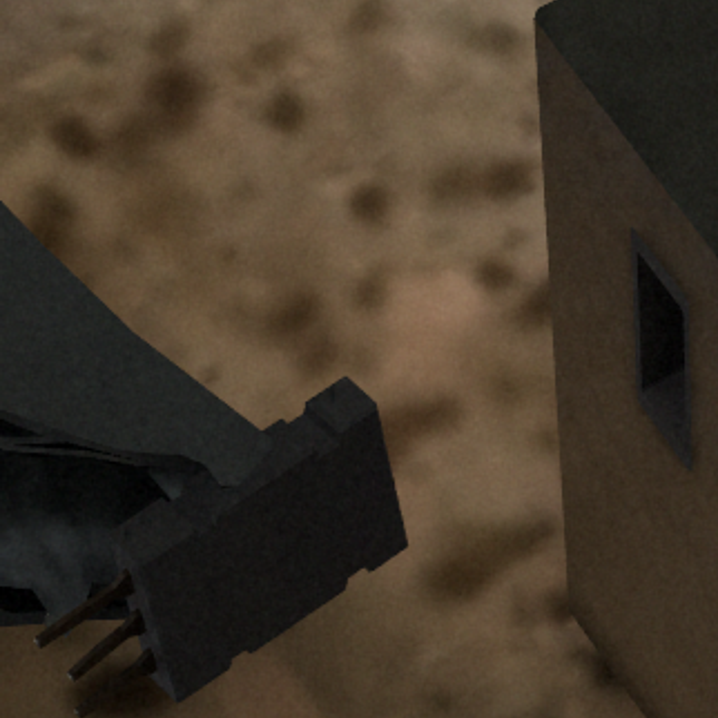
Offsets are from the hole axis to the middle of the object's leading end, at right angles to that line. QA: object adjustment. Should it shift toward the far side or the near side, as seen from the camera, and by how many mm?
Near side, 8.3 mm
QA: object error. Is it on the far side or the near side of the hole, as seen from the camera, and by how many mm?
Far side, 8.3 mm
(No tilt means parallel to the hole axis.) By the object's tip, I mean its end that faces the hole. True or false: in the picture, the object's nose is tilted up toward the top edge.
True
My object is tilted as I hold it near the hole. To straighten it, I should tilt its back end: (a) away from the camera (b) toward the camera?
a
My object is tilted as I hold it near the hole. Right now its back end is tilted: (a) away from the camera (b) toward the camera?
b
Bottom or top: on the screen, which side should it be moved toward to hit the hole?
bottom
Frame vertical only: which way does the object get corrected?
Toward the bottom
